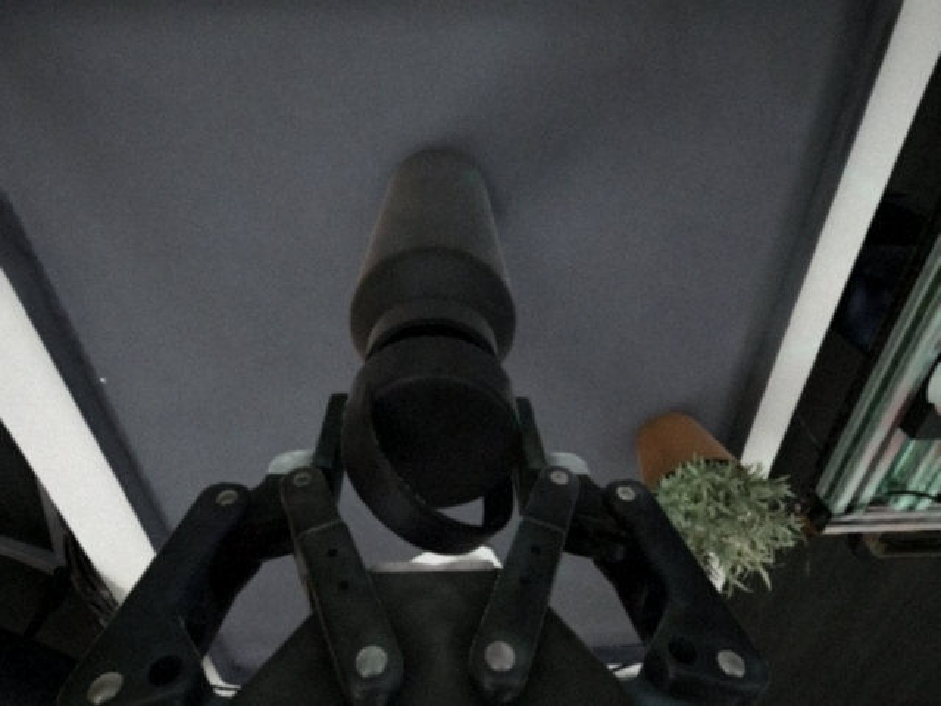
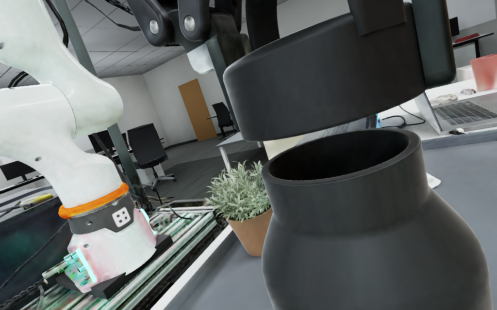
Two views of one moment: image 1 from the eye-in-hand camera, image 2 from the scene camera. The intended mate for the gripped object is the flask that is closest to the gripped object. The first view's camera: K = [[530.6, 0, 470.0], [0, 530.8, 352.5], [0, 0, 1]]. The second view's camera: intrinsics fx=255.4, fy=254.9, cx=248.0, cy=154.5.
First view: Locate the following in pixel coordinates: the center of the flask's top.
(432, 376)
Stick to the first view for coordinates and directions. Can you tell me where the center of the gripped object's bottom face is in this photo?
(432, 405)
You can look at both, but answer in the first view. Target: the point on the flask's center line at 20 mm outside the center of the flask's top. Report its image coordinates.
(431, 409)
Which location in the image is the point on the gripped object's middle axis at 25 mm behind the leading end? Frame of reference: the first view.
(432, 453)
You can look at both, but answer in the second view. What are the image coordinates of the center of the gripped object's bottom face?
(324, 112)
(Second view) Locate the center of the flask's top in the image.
(331, 151)
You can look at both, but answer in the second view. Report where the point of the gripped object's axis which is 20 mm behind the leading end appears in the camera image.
(309, 55)
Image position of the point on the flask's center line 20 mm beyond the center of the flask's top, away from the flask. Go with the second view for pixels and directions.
(317, 95)
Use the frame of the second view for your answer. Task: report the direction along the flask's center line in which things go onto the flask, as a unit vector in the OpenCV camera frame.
[0.30, 0.93, 0.22]
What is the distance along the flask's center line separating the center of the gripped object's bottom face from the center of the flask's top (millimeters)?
13.3
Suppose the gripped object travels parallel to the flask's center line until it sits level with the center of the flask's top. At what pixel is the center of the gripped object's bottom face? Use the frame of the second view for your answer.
(333, 148)
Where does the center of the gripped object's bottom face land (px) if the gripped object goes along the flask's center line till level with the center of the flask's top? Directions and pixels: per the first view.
(432, 384)
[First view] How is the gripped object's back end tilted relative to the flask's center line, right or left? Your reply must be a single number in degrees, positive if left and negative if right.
-1
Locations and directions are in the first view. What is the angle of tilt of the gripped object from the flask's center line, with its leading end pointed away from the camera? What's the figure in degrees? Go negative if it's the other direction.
0
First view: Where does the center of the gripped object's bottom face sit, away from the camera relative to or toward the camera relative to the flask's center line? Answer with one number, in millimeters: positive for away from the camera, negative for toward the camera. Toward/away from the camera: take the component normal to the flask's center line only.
3.5
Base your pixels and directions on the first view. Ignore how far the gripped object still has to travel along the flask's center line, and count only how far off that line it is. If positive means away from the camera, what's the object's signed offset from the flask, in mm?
+3.5 mm
